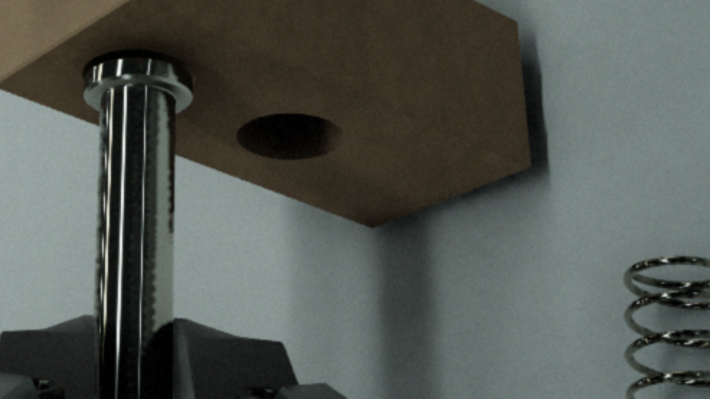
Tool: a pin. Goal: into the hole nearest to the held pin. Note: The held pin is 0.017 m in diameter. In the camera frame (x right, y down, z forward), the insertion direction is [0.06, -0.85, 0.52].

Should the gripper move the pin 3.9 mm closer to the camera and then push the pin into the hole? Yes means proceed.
No. That move goes the wrong way. Tilt the pin's rear end 4 degrees closer to the camera, pivoting on its leading end. Shift the pin 3.9 mm farther from the camera. Then slide it straight in.
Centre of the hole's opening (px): x=138, y=76
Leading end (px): x=138, y=78
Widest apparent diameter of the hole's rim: 113 px
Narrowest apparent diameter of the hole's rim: 53 px
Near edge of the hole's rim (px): x=139, y=49
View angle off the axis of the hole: 62 degrees
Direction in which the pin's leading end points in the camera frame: [0.03, -0.88, 0.46]
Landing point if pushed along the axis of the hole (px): x=139, y=65
